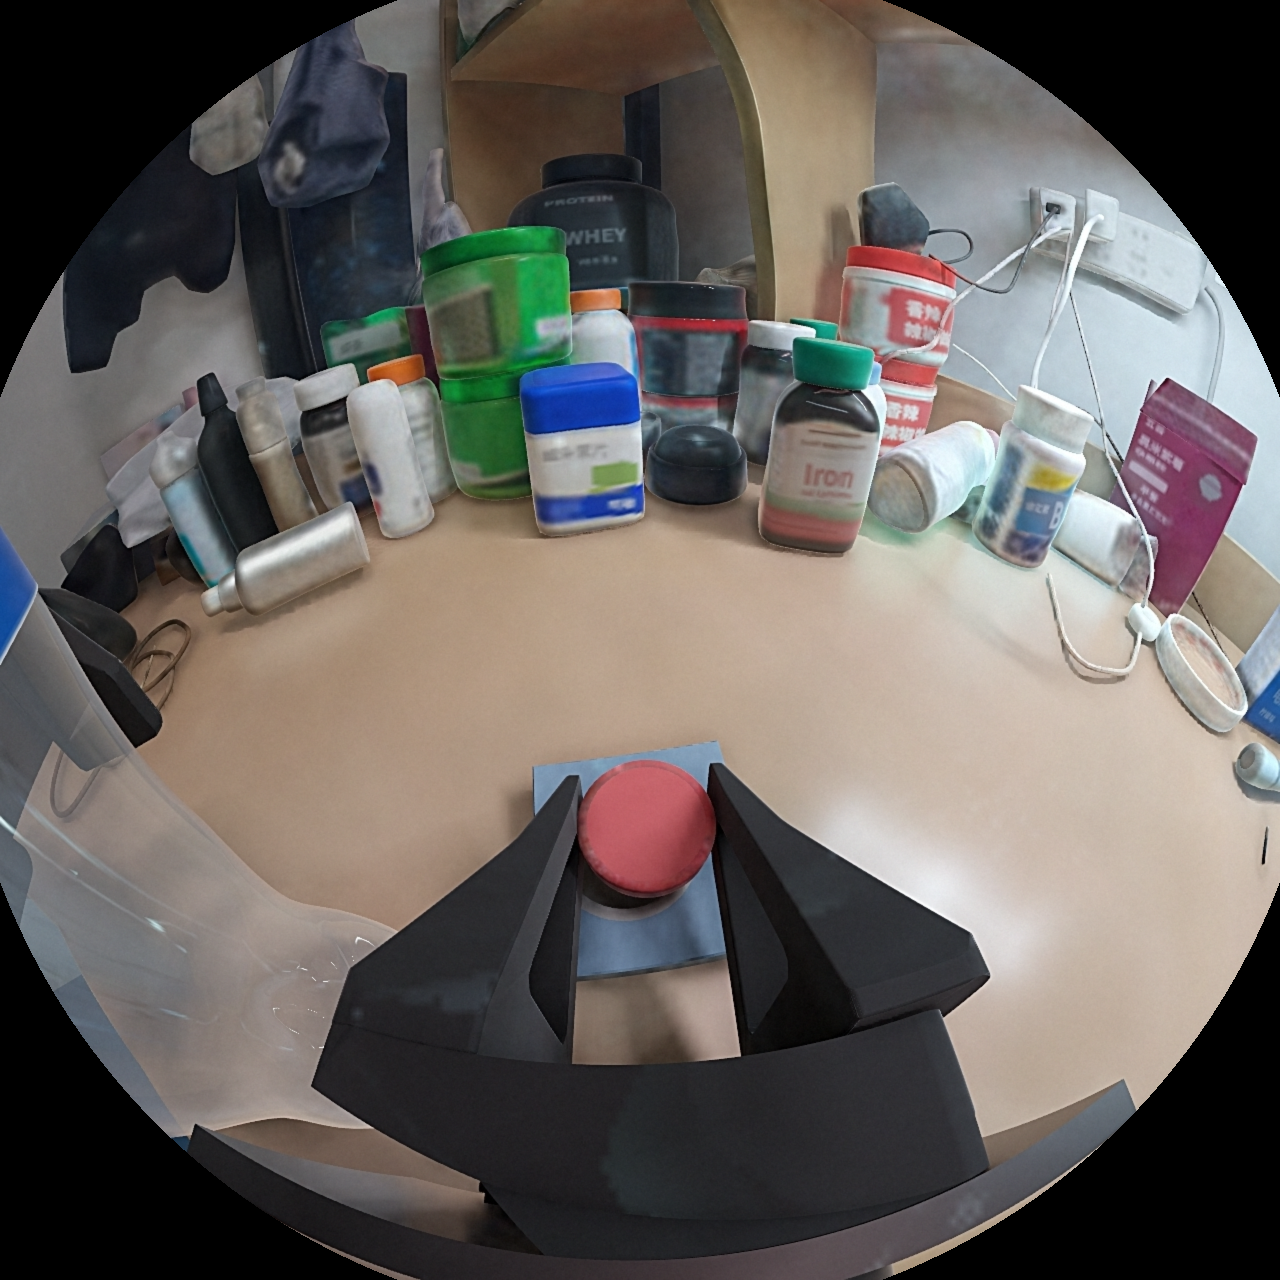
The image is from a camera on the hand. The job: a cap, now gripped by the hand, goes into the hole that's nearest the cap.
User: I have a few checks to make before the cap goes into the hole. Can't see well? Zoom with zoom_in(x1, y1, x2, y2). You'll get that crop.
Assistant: zoom_in(480, 680, 820, 1020)
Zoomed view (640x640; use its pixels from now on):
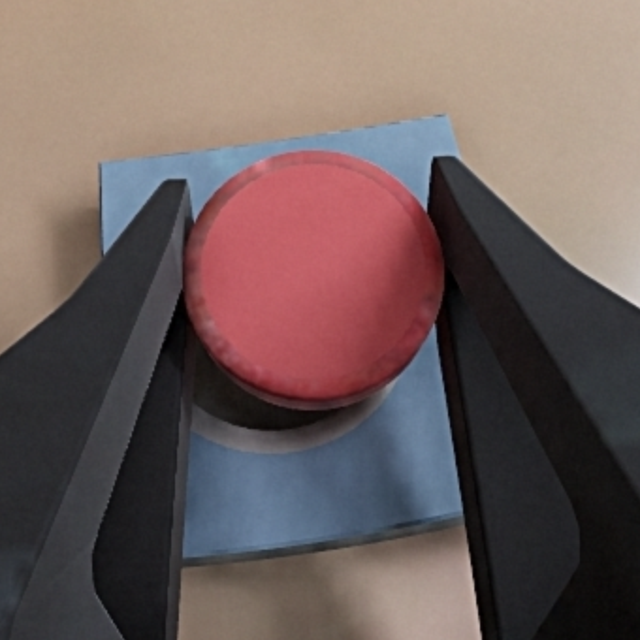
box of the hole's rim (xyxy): [158, 223, 386, 430]
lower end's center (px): (312, 294)
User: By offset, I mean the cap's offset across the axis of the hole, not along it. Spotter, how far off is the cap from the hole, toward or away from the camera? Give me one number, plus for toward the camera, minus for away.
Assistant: +1 mm
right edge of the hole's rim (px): (385, 308)
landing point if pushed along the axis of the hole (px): (314, 324)
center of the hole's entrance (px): (272, 322)
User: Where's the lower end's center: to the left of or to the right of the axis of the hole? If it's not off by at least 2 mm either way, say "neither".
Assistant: right
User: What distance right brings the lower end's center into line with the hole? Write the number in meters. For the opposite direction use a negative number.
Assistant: -0.006
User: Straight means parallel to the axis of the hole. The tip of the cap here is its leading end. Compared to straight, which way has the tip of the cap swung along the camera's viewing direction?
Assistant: Away from the camera
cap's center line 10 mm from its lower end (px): (313, 281)
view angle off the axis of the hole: 21°
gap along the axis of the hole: 0.012 m
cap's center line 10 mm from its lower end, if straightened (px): (310, 265)
